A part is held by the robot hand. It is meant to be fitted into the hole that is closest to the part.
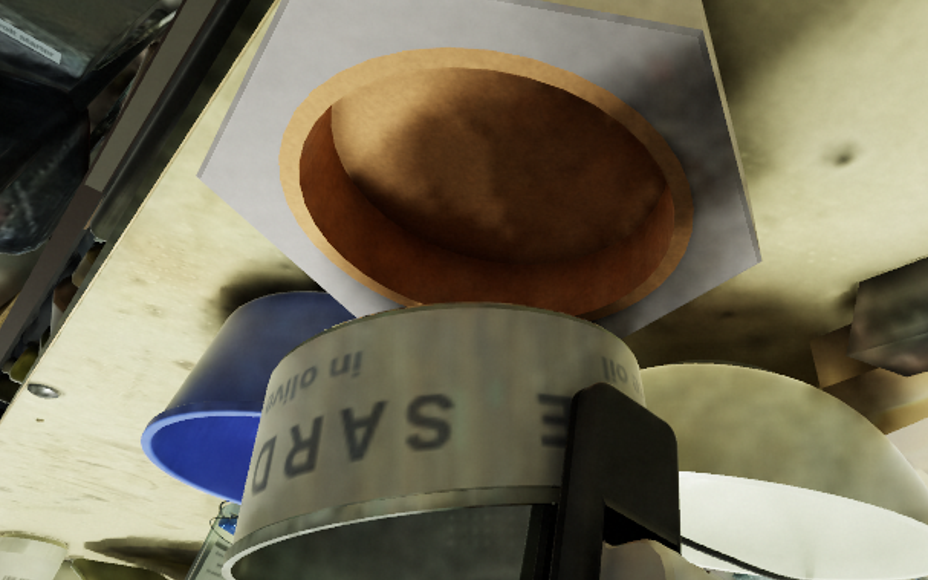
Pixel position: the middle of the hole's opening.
[489, 222]
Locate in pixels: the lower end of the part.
[464, 387]
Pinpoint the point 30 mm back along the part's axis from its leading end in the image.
[462, 531]
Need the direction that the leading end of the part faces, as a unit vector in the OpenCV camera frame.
[-0.11, -0.77, 0.63]
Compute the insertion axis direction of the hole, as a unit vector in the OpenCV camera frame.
[0.05, -0.72, 0.69]
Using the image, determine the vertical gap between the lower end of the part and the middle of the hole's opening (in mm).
25.7 mm
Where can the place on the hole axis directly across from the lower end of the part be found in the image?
[468, 319]
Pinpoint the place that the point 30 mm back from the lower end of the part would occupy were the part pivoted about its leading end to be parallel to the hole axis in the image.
[435, 529]
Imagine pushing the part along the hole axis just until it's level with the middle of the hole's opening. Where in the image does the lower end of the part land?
[483, 295]
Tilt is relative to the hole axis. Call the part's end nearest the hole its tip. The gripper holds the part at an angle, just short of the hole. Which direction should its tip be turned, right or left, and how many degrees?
Right, 10.2 degrees
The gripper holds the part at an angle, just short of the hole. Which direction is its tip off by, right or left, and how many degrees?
Left, 10.2 degrees
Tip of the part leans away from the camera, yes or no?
No
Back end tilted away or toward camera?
away
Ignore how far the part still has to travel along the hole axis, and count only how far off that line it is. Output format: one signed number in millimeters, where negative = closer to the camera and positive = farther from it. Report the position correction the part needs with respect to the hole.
-29.6
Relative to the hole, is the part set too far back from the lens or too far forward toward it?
Too far back from the lens, 29.6 mm.
